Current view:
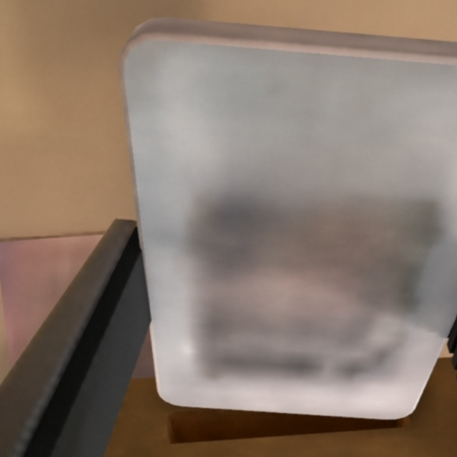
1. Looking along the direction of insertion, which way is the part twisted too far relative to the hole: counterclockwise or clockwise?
clockwise

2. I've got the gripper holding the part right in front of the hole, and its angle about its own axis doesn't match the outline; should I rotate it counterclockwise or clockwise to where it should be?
Rotate it 5° counterclockwise.

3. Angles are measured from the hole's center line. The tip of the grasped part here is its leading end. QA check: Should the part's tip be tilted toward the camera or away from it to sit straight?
The tip should be tilted 7° toward the camera.

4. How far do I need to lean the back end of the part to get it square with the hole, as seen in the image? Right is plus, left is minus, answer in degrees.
-6°

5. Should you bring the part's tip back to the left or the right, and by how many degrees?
The right, 6°

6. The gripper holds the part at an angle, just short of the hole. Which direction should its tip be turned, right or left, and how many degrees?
Right, 6 degrees
